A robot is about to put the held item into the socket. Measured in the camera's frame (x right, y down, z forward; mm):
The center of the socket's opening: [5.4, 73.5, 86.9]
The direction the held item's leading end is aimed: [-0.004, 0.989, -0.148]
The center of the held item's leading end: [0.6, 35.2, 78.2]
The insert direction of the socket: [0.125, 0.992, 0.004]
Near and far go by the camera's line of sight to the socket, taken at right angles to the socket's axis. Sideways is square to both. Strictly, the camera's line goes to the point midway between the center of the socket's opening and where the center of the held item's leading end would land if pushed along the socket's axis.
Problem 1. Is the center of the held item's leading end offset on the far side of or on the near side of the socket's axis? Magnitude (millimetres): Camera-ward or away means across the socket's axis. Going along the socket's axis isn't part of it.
8.5 mm to the near side
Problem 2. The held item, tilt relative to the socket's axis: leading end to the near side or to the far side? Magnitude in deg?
8° to the near side
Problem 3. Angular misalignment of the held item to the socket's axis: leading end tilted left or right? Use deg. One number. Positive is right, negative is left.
-8
